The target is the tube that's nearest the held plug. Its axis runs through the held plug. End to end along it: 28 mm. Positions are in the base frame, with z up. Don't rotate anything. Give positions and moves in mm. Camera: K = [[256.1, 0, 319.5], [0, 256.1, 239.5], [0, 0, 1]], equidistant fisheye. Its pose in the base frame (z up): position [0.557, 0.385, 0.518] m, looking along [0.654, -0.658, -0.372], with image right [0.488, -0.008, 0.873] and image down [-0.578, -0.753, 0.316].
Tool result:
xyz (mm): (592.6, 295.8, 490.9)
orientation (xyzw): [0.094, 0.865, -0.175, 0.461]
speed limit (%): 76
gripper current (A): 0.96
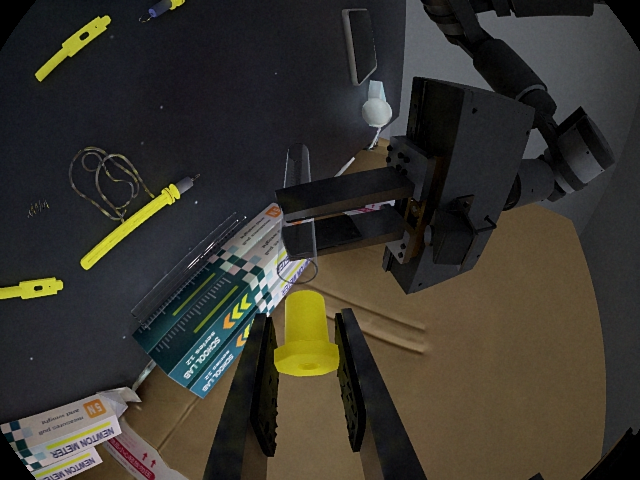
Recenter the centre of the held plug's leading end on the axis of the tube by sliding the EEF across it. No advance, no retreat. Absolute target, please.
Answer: (591.0, 295.9, 488.5)

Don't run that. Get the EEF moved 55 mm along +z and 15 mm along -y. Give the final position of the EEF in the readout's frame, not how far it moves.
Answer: (592.6, 280.8, 545.9)
